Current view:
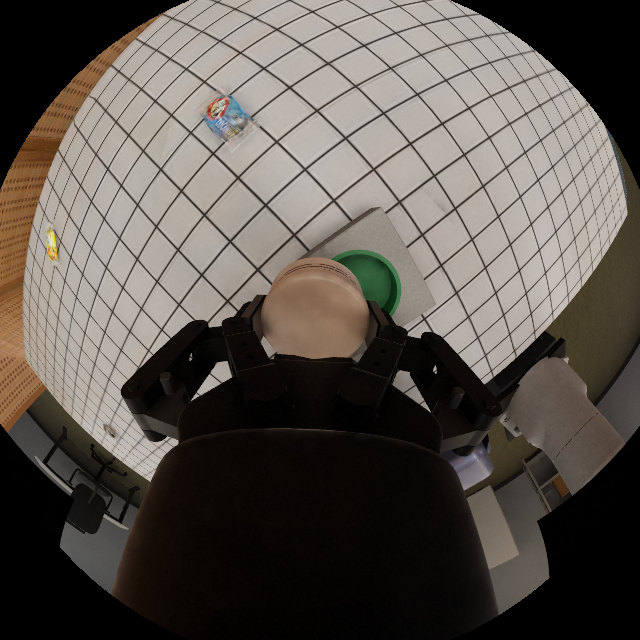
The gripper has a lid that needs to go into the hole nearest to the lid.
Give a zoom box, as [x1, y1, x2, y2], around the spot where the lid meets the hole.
[220, 170, 460, 410]
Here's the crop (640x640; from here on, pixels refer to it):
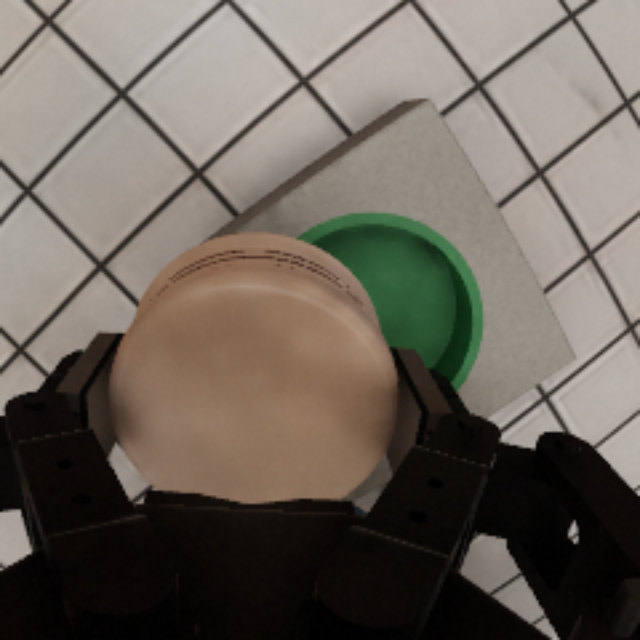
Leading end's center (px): (255, 353)
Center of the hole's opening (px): (369, 331)
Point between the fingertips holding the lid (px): (254, 376)
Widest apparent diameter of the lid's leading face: 249 px
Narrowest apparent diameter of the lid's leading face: 221 px
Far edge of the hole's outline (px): (389, 424)
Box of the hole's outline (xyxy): [262, 225, 472, 426]
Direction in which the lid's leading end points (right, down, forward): [0.01, -0.52, 0.85]
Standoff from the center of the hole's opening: 30 mm
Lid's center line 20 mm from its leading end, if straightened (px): (255, 384)
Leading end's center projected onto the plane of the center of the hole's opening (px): (256, 317)
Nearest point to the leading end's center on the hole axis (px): (388, 368)
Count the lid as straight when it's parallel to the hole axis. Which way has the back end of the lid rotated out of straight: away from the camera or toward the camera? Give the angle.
Away from the camera, 6°
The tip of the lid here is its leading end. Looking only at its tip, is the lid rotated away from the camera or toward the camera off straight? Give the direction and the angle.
Toward the camera, 6°
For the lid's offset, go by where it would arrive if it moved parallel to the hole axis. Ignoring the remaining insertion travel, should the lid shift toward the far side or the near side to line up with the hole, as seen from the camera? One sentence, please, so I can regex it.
It should shift toward the far side.
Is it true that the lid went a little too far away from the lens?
No
